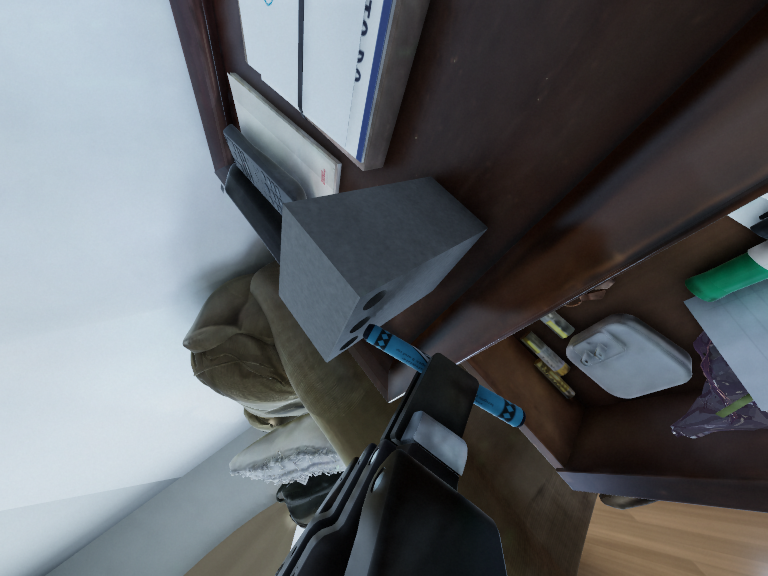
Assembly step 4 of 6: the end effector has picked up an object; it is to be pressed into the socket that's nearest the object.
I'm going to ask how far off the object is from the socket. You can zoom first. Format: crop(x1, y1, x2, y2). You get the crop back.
crop(340, 280, 460, 400)
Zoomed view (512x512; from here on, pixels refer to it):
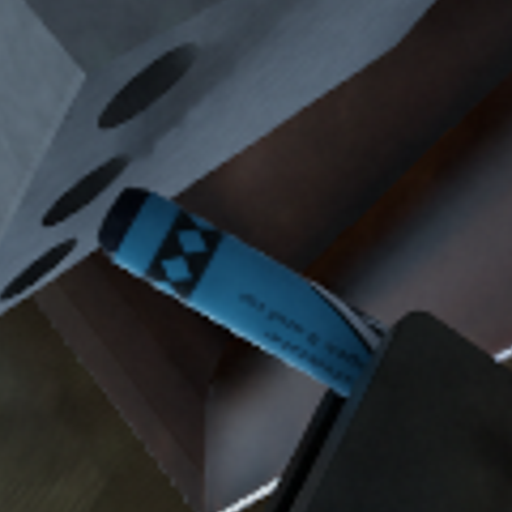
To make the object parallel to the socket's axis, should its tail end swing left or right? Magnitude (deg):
21 degrees left
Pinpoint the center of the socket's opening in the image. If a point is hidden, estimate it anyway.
(86, 190)
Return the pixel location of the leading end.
(107, 210)
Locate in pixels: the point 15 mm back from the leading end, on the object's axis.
(232, 283)
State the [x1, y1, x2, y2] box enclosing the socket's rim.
[40, 153, 130, 227]
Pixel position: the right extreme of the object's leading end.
(124, 180)
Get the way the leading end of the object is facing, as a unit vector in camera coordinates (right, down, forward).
[-0.87, -0.49, 0.06]
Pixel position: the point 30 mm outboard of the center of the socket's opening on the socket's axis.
(277, 432)
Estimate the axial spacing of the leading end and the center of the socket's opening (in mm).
2.5
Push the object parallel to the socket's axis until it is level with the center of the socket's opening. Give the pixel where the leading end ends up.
(92, 192)
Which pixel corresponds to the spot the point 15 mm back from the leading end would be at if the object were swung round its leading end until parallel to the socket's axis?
(198, 326)
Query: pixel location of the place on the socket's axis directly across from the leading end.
(101, 209)
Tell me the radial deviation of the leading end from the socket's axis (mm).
2.3
